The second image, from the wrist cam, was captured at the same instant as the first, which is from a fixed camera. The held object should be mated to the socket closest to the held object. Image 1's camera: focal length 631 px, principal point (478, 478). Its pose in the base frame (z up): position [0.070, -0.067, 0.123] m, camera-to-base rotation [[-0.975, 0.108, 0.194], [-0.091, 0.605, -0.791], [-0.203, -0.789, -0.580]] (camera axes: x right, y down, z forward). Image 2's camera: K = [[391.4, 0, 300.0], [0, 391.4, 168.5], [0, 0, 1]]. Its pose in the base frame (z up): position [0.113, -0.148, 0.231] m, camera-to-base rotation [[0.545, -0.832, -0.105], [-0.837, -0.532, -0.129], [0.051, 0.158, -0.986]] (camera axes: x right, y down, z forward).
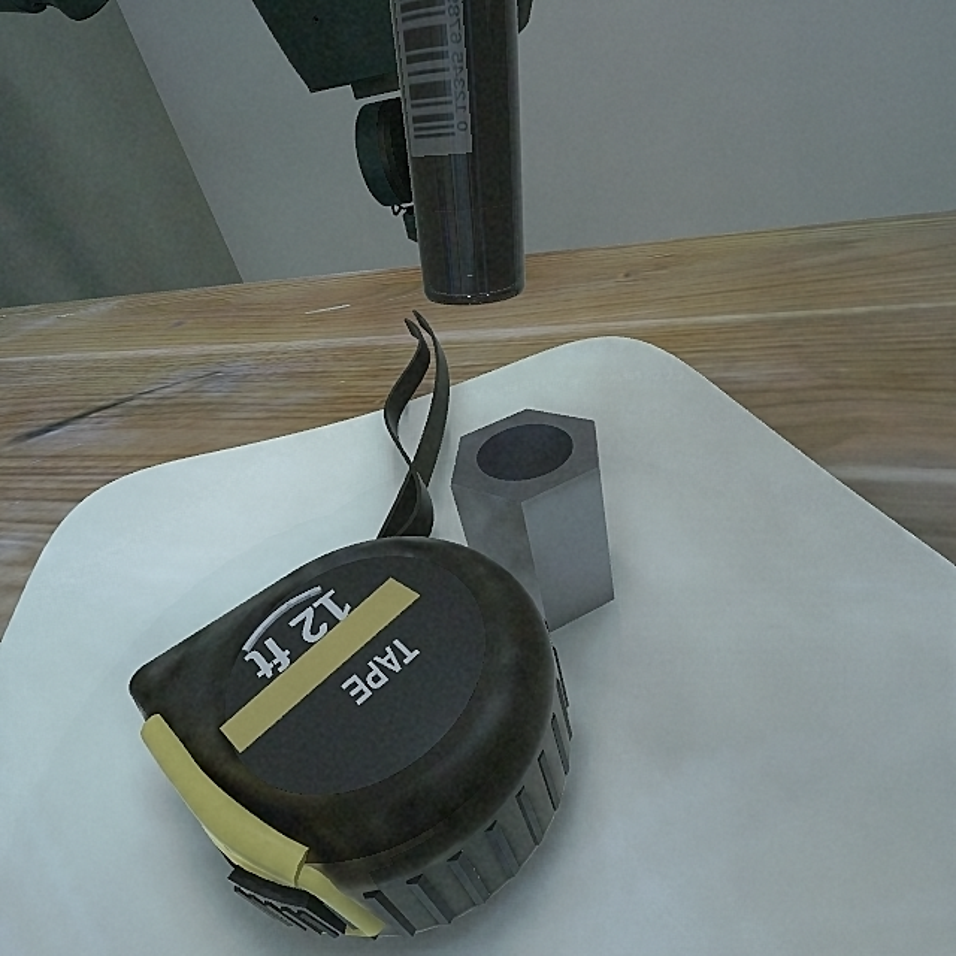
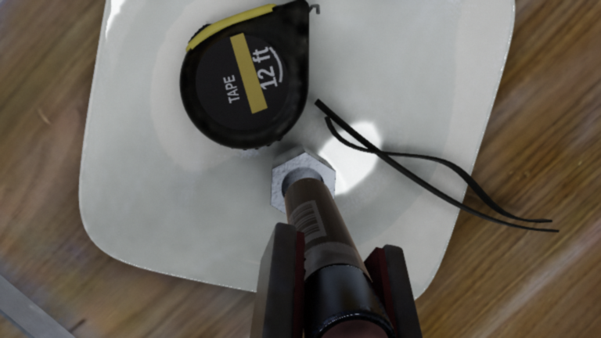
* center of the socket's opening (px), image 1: (524, 450)
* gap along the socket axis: 36.5 mm
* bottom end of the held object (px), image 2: (307, 198)
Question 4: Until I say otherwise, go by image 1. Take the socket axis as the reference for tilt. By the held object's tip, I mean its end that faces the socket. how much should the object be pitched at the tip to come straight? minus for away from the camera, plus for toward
-7°
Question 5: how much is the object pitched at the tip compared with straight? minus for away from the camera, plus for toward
+7°
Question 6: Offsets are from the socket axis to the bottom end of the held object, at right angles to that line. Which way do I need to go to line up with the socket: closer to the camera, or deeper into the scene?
Deeper into the scene.
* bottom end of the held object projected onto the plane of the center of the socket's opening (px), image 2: (302, 180)
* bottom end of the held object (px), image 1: (475, 294)
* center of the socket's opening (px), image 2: (303, 188)
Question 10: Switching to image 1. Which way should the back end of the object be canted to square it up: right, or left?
It should be canted left.
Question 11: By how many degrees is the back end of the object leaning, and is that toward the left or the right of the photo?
8°, toward the right.
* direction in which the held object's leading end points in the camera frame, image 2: [-0.10, -0.33, 0.94]
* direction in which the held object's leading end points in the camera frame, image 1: [0.07, 0.87, 0.48]
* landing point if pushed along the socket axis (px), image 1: (510, 459)
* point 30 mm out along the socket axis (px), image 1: (498, 320)
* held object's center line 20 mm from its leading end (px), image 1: (465, 170)
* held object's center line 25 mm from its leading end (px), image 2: (316, 228)
